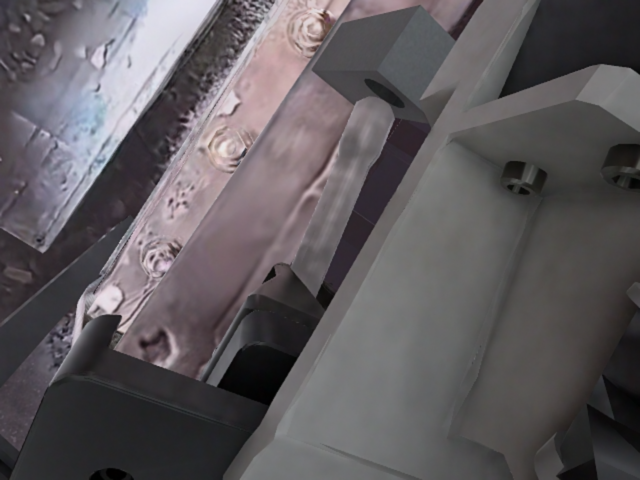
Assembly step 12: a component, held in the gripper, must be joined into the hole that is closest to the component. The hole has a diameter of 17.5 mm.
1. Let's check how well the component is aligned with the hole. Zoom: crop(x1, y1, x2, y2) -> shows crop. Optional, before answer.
crop(250, 50, 500, 300)
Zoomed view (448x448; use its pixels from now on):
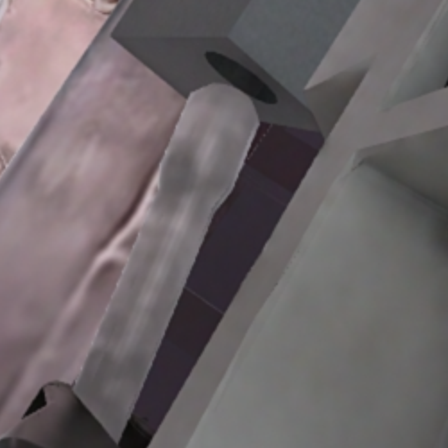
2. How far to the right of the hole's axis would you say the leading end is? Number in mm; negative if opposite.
0.2
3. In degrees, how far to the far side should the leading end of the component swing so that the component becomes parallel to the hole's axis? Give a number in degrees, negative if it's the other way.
-13.5
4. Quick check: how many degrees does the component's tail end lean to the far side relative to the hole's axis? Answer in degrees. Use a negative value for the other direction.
-13.5
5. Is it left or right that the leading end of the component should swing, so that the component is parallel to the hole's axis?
right
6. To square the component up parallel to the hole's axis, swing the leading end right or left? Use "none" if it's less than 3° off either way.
right
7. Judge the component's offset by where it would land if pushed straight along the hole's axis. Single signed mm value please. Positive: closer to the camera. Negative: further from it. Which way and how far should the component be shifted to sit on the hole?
-4.1
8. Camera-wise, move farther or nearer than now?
Farther
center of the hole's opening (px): [241, 78]
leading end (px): [229, 97]
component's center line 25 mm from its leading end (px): [182, 210]
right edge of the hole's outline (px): [277, 103]
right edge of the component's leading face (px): [257, 110]
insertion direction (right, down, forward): [0.56, -0.82, -0.07]
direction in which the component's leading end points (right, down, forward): [0.38, -0.91, 0.15]
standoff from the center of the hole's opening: 5.4 mm
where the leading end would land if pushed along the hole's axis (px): [244, 74]
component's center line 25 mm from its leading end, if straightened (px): [158, 203]
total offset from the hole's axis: 4.2 mm
